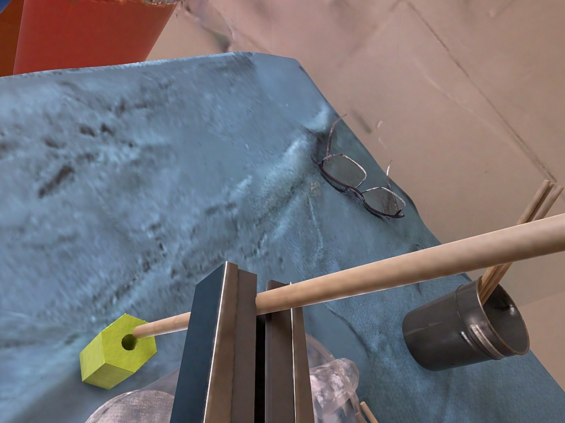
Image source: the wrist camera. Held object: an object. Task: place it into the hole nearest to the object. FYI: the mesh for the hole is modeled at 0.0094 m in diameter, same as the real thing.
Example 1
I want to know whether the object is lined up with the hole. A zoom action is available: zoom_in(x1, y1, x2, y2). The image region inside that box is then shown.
zoom_in(90, 270, 190, 370)
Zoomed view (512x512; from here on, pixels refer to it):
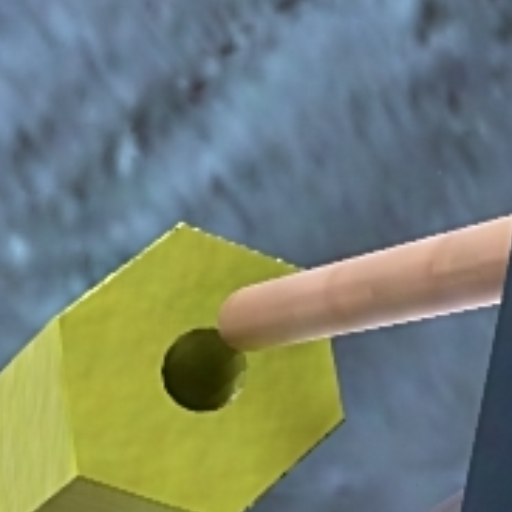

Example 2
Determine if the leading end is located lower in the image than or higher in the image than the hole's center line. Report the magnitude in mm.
3.9 mm higher

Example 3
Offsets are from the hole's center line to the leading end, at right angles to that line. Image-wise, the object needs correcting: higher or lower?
Lower

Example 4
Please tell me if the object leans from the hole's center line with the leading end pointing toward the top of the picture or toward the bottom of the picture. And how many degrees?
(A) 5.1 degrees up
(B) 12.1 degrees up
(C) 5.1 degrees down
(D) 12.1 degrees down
B

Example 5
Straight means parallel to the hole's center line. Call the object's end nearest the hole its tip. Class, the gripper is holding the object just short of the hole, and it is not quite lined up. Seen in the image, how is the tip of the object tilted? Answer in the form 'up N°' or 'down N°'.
up 12.1°
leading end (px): (248, 319)
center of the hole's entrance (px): (205, 369)
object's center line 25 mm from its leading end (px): (325, 301)
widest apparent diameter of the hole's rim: 88 px
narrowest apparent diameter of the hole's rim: 83 px
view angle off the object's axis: 17.2 degrees
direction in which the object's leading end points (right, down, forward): [-0.59, 0.31, 0.75]
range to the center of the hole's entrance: 24.9 cm
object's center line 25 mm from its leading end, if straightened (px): (333, 249)
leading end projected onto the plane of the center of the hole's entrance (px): (227, 337)
